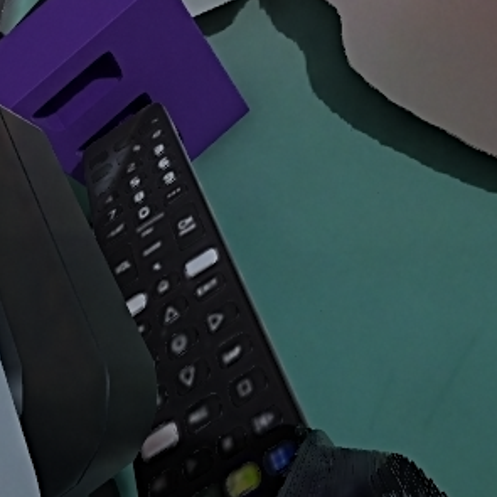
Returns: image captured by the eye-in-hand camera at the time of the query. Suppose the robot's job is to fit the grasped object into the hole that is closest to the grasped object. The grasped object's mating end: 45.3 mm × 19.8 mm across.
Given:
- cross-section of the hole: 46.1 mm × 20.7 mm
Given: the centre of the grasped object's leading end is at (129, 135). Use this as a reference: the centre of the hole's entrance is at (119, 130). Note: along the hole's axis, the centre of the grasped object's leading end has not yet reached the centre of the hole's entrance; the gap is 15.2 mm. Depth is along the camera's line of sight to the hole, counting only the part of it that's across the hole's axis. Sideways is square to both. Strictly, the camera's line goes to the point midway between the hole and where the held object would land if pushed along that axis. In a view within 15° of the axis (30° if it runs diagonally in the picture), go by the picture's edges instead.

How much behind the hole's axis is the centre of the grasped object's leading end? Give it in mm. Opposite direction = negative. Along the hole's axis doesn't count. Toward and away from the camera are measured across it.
-10.5
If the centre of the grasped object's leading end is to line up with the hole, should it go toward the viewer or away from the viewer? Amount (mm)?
10.5 mm away
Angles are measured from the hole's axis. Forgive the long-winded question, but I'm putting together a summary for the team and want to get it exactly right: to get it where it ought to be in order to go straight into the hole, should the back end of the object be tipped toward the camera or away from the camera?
Away
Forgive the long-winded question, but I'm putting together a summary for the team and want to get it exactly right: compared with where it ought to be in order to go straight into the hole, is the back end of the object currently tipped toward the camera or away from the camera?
Toward
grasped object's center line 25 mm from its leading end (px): (139, 169)
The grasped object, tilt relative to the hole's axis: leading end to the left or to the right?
right
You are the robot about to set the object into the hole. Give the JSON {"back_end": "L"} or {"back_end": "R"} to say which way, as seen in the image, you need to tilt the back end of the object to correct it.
{"back_end": "R"}
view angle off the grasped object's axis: 37°
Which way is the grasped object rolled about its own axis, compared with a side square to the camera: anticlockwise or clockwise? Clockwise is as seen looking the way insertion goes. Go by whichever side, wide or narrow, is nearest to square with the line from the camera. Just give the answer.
anticlockwise
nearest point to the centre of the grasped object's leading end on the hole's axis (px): (133, 149)
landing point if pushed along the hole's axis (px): (115, 116)
